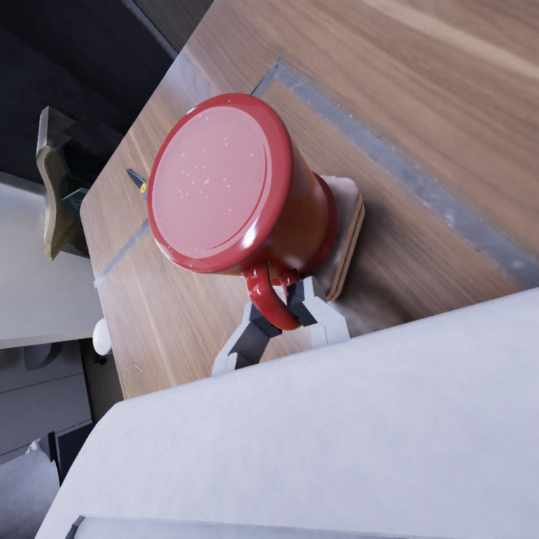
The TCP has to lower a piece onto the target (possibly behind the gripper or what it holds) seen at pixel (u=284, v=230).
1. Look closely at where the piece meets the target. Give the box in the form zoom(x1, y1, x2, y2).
zoom(130, 90, 440, 400)
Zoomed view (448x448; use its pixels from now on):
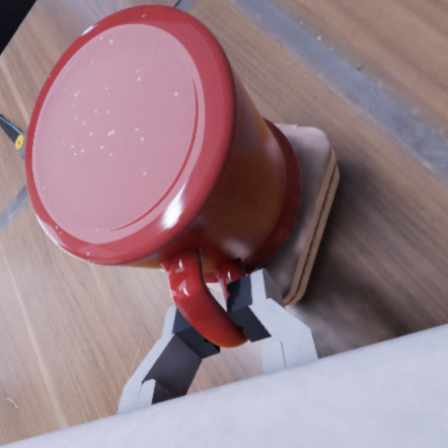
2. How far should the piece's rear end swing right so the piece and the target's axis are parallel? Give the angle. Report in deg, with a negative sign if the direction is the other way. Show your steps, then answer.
Leading end at (211, 196)
50 mm back along its center line: (160, 165)
If it were straight, that would be at (155, 159)
The difference has a component of 4.8 px right
At about 2.12 px/mm, that's 4.8 / 2.12 = 2.3 mm
Its rear end leans asin(2.3 / 50) = 3° that way, so its leading end points left
So: -3
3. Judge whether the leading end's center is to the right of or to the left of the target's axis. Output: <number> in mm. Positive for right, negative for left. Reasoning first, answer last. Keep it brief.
Leading end at (211, 196), target at (224, 203)
Gap along the axis ≈ 15.3 mm
Pushed straight on, it lands at (223, 204)
Its miss has a component of 0.5 px left
Scale that way ≈ 1.59 px/mm
Offset = 0.5 / 1.59 = 0.3 mm
So: -0.3
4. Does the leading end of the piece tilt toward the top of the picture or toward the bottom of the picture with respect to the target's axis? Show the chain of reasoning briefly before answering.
Leading end at (211, 196)
50 mm back along its center line: (160, 165)
If it were straight, that would be at (155, 159)
The difference has a component of 6.8 px toward the bottom of the picture
At about 2.39 px/mm, that's 6.8 / 2.39 = 2.8 mm
Its rear end leans asin(2.8 / 50) = 3° that way, so its leading end points toward the top of the picture
So: up
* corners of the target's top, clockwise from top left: (184, 126), (324, 135), (274, 301), (145, 257)
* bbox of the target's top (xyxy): [145, 126, 324, 301]
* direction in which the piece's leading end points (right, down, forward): [0.43, 0.06, 0.90]
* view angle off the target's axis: 30 degrees
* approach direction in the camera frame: [0.48, 0.12, 0.87]
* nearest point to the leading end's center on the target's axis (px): (212, 195)
